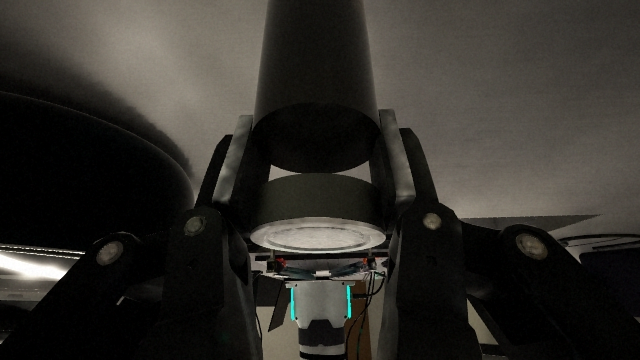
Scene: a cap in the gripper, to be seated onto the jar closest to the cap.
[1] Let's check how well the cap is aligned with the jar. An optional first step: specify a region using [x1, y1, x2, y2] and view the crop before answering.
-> [150, 40, 420, 310]
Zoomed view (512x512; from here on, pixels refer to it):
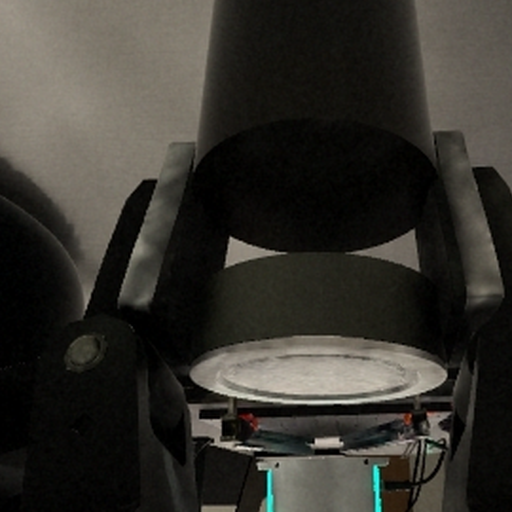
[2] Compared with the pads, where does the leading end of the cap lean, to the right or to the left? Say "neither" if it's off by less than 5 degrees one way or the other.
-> neither
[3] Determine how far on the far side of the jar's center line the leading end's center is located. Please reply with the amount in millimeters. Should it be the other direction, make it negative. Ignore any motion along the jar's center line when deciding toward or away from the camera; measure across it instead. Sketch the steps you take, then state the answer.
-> Leading end at [318, 306], jar at [316, 202]
Gap along the axis ≈ 14.8 mm
Pushed straight on, it lands at [318, 230]
Its miss has a component of 27.9 px further from the camera
Scale that way ≈ 2.91 px/mm
Offset = 27.9 / 2.91 = 9.6 mm
Answer: 9.6
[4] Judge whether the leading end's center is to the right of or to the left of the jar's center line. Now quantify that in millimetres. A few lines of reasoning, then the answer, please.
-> Leading end at [318, 306], jar at [316, 202]
Gap along the axis ≈ 14.8 mm
Pushed straight on, it lands at [318, 230]
Its miss has a component of 2.0 px to the right
Scale that way ≈ 5.72 px/mm
Offset = 2.0 / 5.72 = 0.3 mm
Answer: 0.3 mm right
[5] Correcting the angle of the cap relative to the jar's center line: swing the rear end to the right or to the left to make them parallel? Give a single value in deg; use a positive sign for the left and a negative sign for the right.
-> -1
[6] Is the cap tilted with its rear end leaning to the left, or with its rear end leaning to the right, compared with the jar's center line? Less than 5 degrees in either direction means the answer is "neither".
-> neither
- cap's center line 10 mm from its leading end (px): [318, 364]
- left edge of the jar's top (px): [193, 203]
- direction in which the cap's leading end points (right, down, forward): [0.00, -0.90, 0.44]
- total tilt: 1 degree
